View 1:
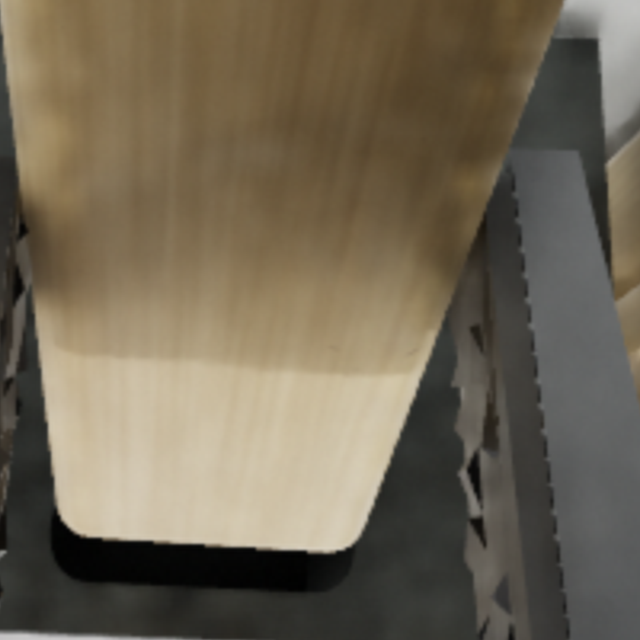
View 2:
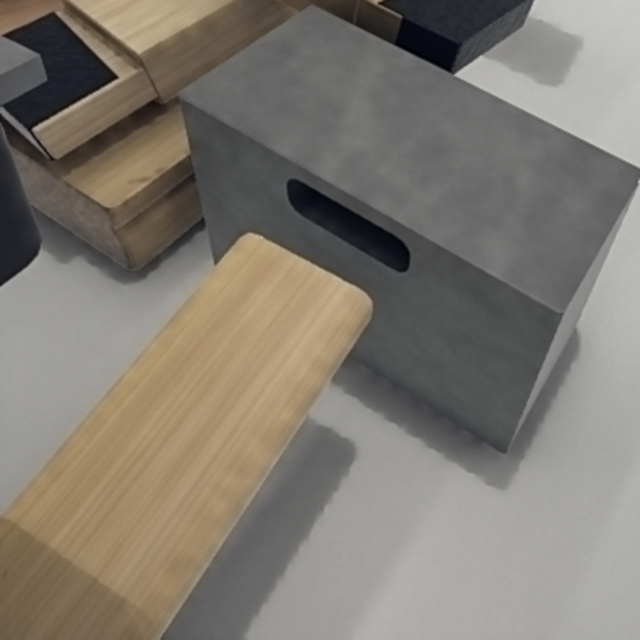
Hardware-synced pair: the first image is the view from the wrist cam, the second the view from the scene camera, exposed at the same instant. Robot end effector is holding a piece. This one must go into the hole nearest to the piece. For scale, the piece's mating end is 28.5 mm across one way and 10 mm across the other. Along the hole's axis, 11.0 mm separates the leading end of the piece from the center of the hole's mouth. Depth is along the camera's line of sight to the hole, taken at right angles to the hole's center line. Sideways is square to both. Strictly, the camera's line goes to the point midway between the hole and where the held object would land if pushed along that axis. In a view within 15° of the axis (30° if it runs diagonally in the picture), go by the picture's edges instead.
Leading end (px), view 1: (212, 492)
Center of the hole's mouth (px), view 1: (204, 523)
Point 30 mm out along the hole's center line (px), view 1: (236, 487)
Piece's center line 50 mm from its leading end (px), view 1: (235, 306)
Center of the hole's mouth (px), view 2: (346, 225)
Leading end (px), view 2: (311, 270)
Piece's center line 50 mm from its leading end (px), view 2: (100, 548)
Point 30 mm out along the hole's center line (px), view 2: (232, 343)
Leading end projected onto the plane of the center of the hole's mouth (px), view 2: (348, 231)
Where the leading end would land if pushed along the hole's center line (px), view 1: (201, 505)

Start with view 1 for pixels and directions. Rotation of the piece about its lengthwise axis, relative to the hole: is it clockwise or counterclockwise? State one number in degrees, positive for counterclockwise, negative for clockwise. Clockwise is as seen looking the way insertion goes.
-1

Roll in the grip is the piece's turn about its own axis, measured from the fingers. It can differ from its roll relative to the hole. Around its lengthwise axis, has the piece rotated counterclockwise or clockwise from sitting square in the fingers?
Clockwise

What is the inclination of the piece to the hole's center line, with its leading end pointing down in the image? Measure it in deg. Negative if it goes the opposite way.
8

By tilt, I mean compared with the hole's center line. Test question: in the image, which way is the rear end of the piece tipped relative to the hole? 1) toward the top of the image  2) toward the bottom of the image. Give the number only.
1

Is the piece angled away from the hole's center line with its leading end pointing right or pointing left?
Right

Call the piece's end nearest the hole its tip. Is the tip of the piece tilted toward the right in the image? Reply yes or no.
yes

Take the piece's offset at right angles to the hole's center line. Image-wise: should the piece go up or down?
Down

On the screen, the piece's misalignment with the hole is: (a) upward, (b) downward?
(a) upward
